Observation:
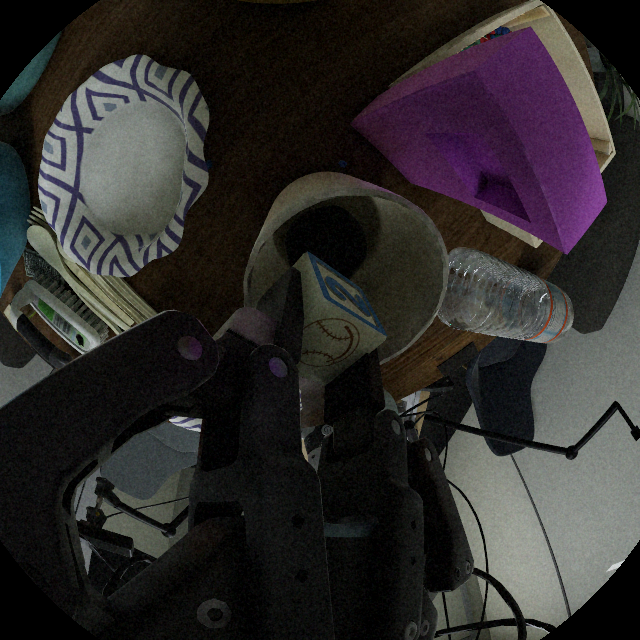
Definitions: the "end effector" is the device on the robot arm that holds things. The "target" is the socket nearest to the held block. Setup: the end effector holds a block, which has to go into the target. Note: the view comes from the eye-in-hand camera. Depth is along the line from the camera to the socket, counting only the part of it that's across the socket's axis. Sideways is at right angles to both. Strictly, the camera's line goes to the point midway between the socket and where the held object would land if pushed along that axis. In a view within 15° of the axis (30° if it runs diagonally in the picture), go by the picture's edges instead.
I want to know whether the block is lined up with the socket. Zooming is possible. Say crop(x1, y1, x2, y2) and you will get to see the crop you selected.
crop(220, 110, 590, 480)
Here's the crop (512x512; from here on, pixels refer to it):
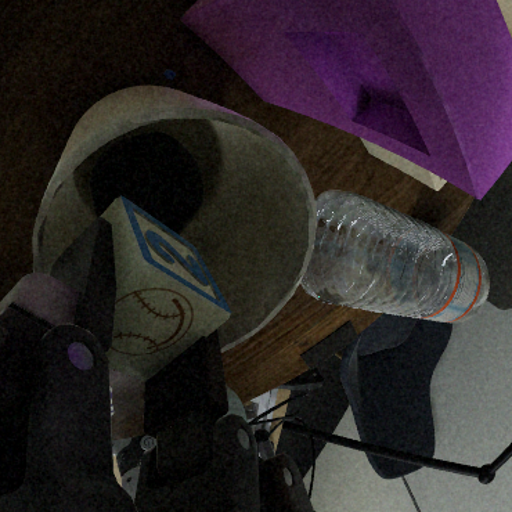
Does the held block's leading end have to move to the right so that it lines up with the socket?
yes
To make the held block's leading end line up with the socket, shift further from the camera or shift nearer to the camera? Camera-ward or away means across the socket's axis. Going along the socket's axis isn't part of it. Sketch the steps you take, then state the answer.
Leading end at [175, 251], socket at [356, 86]
Gap along the axis ≈ 63.1 mm
Pushed straight in, it lands at [354, 70]
Its miss has a component of 10.3 px nearer to the camera
Scale that way ≈ 1.51 px/mm
Offset = 10.3 / 1.51 = 6.8 mm
=> further
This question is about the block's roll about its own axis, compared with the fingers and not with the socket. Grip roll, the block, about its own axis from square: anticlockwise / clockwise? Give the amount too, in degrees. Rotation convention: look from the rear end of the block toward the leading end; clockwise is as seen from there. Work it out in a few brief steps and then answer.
Across its leading end, its midline runs from [129, 221] to [213, 277]
Square in the fingers, that would run from [128, 217] to [215, 282]
So it's rolled about 8° clockwise
=> 8° clockwise
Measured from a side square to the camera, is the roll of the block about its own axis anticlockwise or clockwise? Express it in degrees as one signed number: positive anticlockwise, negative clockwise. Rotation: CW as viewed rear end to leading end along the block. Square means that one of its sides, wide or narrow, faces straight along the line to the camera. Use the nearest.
-36
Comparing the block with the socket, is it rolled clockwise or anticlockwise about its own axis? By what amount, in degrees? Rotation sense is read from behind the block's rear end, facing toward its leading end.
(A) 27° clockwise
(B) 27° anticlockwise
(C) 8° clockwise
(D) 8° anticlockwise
C
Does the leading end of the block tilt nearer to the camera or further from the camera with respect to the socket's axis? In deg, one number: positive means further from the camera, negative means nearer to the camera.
-1
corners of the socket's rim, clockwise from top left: [282, 32], [359, 30], [430, 156], [352, 122]
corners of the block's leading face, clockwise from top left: [119, 193], [196, 247], [233, 315], [141, 258]
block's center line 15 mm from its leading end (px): [135, 292]
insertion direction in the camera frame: [0.65, -0.65, -0.39]
